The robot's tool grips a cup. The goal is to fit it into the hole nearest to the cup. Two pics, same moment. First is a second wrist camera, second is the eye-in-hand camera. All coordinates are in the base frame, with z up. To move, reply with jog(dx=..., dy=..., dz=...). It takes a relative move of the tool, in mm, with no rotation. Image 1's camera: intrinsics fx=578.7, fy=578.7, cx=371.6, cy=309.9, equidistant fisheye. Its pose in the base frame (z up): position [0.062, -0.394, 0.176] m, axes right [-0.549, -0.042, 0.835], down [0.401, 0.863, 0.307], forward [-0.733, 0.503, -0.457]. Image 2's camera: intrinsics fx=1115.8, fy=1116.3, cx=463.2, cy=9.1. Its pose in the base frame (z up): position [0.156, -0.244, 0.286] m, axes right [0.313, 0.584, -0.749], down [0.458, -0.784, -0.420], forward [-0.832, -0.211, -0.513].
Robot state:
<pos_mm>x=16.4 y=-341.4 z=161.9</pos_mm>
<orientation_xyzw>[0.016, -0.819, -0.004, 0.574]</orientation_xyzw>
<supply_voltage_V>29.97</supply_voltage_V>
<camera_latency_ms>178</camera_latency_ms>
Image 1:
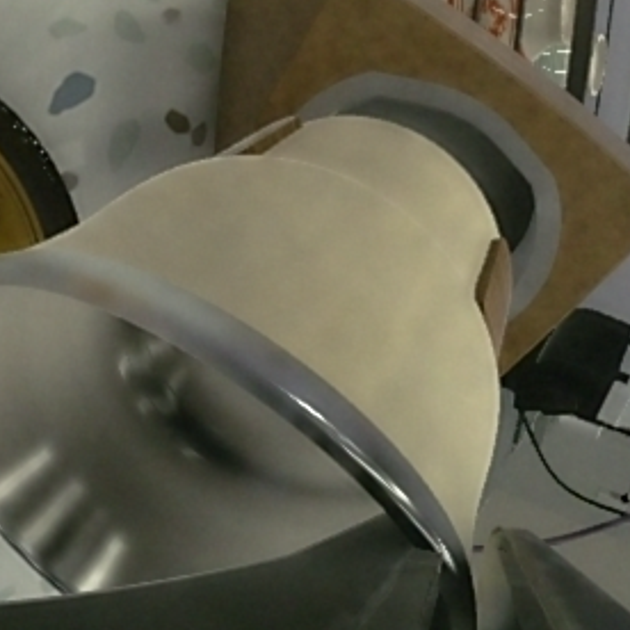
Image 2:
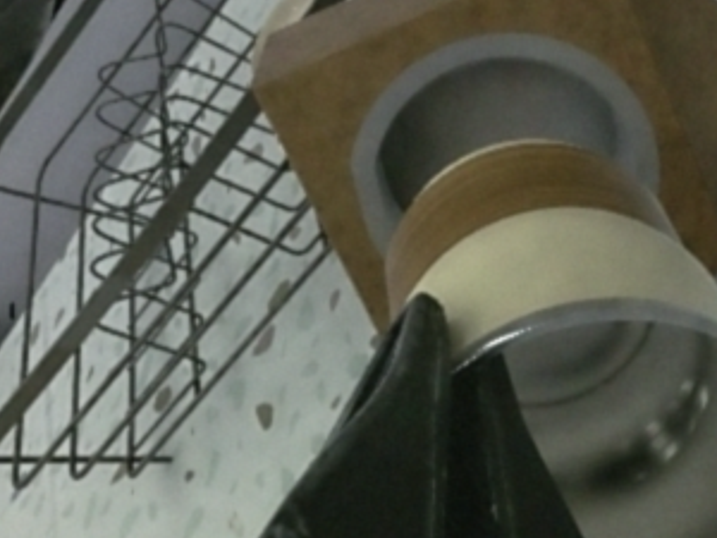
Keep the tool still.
jog(dx=0.0, dy=0.0, dz=0.0)
